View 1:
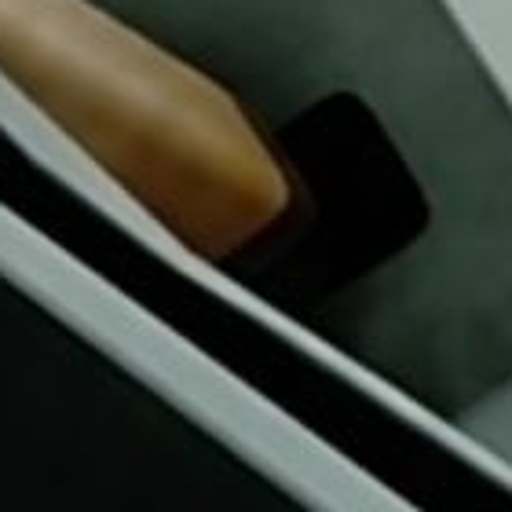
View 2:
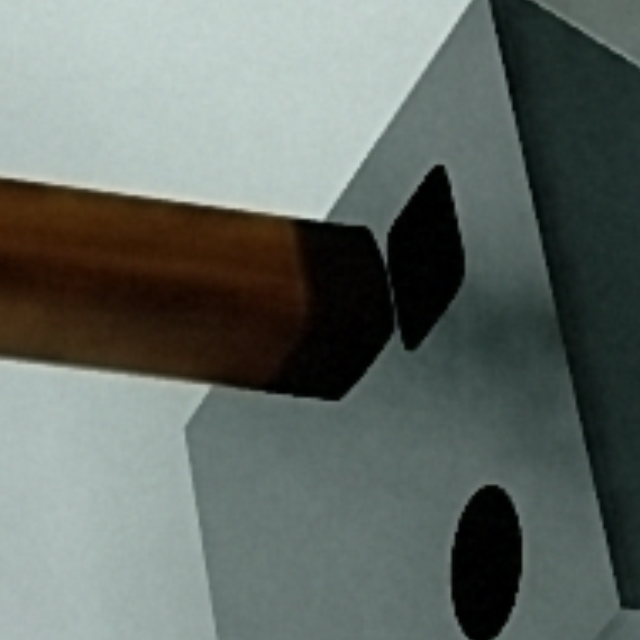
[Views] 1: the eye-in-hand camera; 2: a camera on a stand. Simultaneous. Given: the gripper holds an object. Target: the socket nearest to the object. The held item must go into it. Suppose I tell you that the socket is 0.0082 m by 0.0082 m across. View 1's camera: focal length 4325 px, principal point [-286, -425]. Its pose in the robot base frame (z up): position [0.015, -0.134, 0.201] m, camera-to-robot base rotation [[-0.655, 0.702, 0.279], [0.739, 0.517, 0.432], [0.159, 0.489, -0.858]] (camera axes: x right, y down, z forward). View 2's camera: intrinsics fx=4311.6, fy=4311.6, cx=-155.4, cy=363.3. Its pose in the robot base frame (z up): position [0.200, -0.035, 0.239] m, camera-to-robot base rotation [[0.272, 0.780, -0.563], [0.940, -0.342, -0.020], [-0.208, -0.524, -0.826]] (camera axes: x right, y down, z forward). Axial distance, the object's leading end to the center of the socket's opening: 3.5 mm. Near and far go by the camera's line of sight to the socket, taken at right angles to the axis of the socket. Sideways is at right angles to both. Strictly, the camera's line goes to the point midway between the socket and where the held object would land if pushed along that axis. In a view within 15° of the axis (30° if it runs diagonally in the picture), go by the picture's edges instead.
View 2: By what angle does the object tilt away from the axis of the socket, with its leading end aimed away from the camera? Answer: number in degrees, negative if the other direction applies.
1
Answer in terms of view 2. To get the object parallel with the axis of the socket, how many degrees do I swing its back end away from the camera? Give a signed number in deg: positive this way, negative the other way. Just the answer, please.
1
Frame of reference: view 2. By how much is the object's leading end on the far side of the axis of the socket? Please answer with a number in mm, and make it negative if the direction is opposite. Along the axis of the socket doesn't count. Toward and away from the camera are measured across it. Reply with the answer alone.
-1
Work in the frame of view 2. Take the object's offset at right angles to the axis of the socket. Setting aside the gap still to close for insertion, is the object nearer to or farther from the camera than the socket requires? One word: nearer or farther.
nearer
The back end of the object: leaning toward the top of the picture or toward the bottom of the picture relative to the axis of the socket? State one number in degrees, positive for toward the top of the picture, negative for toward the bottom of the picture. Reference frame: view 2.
1
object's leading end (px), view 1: [228, 205]
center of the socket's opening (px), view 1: [324, 197]
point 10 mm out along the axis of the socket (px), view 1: [252, 154]
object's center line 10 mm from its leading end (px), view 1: [156, 164]
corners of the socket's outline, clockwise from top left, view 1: [212, 175], [350, 78], [440, 219], [298, 317]
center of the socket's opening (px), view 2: [424, 257]
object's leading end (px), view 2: [367, 315]
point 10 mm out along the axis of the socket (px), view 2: [253, 238]
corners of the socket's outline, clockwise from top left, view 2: [443, 151], [468, 277], [406, 362], [382, 238]
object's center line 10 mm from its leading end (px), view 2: [194, 293]
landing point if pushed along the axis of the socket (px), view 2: [426, 322]
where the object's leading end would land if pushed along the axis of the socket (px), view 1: [254, 219]
